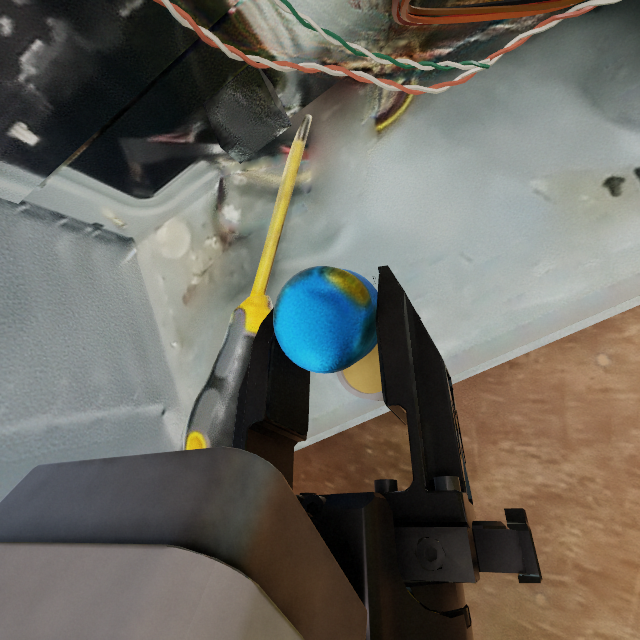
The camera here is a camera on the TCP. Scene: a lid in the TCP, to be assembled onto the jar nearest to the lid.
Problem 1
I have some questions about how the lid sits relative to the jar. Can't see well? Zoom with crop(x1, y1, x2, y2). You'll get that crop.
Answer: crop(240, 160, 490, 410)
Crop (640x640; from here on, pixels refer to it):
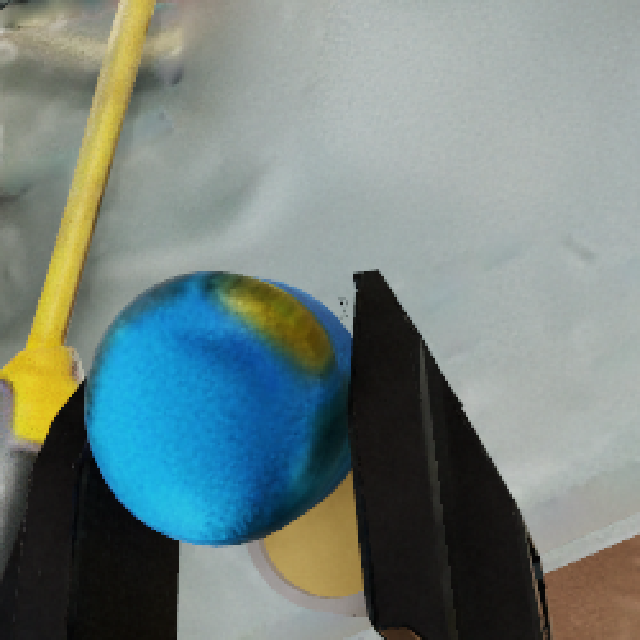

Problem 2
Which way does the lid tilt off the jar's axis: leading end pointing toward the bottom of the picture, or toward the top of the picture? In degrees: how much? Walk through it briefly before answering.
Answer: Leading end at [250, 401]
10 mm back along its center line: [226, 406]
If it were straight, that would be at [222, 393]
The difference has a component of 12.7 px toward the bottom of the picture
At about 7.88 px/mm, that's 12.7 / 7.88 = 1.6 mm
Its tail end leans asin(1.6 / 10) = 9° that way, so its leading end points toward the top of the picture
Answer: 9° up

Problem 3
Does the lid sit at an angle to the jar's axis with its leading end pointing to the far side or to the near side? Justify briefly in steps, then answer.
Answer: If it were straight, the lid would be seen about 21° from end-on
It's seen about 18° from end-on
Its tail end leans 21 - 18 = 3° to the near side, so its leading end points to the far side
Answer: far side

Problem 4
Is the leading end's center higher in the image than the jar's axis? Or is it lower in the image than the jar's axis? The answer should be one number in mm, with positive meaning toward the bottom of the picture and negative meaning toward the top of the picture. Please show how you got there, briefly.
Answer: Leading end at [250, 401], jar at [326, 521]
Gap along the axis ≈ 20.3 mm
Pushed straight on, it lands at [294, 414]
Its miss has a component of 101.5 px toward the top of the picture
Scale that way ≈ 6.52 px/mm
Offset = 101.5 / 6.52 = 15.6 mm
Answer: -15.6

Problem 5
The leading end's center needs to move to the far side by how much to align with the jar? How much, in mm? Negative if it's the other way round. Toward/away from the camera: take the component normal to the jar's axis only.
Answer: -7.3

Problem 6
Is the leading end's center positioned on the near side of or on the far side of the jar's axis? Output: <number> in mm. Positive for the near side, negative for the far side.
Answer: -7.3

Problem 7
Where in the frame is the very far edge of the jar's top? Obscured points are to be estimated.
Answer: [243, 508]

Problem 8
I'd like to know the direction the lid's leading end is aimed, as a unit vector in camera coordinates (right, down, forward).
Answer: [0.35, -0.07, 0.94]

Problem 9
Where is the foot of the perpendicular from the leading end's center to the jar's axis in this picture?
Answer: [285, 523]

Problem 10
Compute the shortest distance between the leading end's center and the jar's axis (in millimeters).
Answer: 17.2
